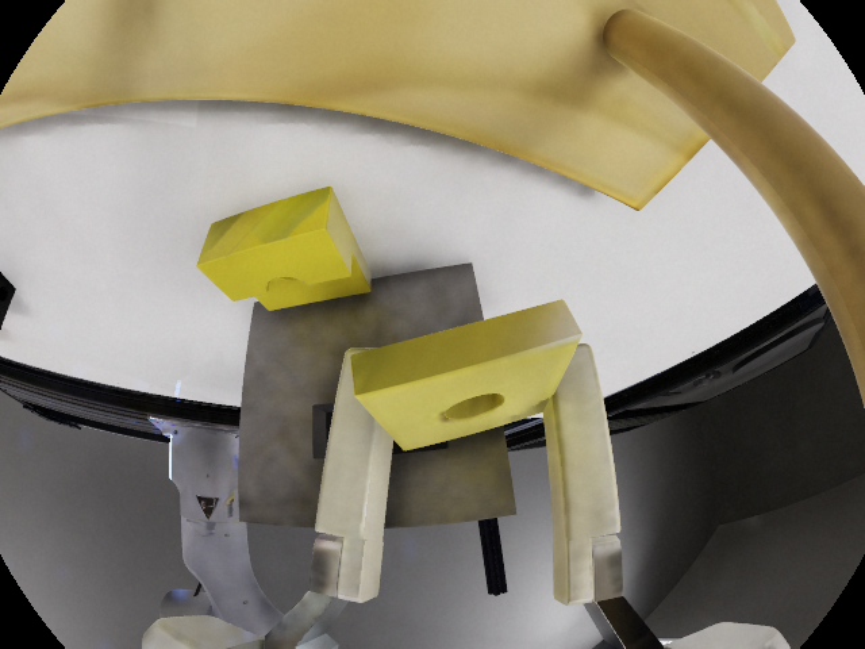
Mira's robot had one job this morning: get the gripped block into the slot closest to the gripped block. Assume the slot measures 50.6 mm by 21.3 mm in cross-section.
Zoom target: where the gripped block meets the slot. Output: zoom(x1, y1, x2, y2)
zoom(260, 70, 710, 520)
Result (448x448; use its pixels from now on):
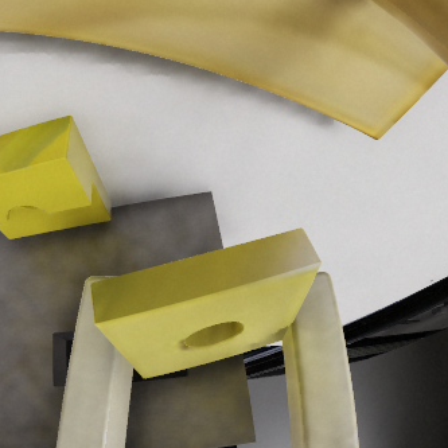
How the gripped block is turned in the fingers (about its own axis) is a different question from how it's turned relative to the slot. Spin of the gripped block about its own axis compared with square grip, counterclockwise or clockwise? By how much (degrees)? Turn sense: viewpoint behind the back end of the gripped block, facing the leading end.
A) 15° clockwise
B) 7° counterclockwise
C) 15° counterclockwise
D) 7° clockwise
C
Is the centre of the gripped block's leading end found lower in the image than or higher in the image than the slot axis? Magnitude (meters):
Higher, 0.0063 m
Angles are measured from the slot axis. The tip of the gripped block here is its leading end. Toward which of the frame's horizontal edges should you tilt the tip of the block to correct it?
Toward the top edge
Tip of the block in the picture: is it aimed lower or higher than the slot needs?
lower
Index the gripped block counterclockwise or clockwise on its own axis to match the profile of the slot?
Clockwise
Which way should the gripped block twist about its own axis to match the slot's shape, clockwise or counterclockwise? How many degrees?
Clockwise, 8°
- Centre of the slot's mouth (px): [115, 354]
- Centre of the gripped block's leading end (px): [207, 334]
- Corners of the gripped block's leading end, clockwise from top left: [133, 326], [264, 290], [284, 340], [143, 379]
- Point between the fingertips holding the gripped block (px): [208, 283]
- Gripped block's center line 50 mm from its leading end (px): [199, 255]
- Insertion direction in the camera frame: [0.12, 0.45, 0.89]
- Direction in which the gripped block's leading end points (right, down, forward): [0.12, 0.55, 0.82]
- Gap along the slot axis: 0.0028 m
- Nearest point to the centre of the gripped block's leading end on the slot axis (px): [113, 353]
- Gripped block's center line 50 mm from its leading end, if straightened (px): [201, 280]
